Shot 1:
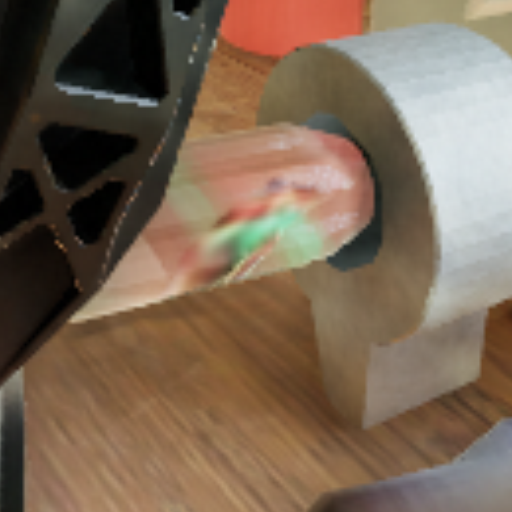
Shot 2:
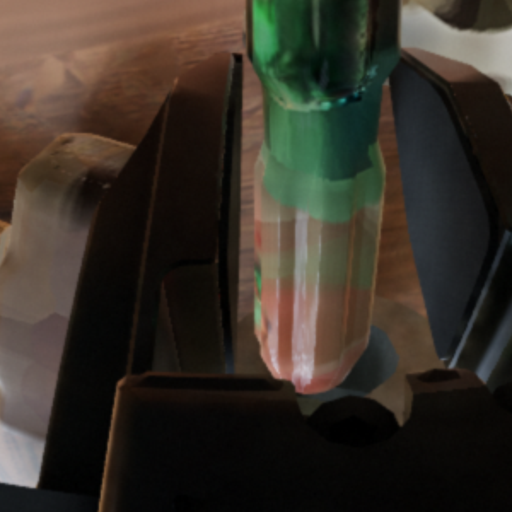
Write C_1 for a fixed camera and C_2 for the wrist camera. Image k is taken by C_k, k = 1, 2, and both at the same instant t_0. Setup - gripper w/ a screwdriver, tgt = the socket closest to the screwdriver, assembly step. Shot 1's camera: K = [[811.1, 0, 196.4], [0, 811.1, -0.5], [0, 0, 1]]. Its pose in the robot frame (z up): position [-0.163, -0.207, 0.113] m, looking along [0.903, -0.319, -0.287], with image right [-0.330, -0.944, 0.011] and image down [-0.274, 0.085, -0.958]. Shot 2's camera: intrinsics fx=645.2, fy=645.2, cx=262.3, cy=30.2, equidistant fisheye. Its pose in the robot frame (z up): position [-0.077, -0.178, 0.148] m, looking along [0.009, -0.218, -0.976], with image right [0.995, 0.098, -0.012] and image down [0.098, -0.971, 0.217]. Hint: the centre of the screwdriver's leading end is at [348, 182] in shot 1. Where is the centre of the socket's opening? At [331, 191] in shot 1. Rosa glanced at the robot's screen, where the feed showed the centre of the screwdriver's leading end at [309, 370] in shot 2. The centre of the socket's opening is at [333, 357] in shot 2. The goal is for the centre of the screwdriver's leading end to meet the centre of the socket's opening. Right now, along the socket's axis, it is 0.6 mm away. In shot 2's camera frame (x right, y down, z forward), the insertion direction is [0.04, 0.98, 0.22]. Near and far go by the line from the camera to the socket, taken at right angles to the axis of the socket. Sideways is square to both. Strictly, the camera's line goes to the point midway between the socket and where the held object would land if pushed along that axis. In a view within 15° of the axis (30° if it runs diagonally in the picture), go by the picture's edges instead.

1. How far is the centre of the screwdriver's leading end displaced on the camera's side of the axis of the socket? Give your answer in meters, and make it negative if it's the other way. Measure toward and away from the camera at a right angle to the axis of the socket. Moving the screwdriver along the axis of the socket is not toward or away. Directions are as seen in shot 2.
+0.0049

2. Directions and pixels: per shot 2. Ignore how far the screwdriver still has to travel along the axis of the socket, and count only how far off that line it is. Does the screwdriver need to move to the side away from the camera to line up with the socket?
Yes

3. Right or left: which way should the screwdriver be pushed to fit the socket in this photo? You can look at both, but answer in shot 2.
It should be pushed to the right.

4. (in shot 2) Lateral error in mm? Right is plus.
-5.0 mm

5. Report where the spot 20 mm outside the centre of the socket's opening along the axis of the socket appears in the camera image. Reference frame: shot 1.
[229, 219]

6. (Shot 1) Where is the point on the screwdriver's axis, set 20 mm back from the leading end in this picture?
[240, 207]

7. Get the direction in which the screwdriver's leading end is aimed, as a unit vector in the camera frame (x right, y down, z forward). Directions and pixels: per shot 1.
[0.91, -0.10, 0.40]

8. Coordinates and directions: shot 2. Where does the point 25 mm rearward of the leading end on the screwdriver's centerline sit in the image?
[316, 274]

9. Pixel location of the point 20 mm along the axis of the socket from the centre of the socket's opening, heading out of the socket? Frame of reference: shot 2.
[334, 283]

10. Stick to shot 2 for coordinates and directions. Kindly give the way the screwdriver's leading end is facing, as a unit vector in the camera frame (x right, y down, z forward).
[-0.01, 0.97, 0.23]

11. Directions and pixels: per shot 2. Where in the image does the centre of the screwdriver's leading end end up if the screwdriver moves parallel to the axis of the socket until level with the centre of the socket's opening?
[309, 372]

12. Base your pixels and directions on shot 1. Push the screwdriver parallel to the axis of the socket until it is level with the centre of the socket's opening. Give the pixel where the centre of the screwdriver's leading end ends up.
[352, 181]

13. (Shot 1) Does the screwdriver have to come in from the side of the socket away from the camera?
No

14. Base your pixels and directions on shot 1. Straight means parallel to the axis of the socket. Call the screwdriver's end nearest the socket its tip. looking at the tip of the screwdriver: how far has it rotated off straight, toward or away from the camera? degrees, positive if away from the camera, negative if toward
-2°

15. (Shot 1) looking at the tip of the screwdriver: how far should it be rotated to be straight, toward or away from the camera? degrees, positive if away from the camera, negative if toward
+2°
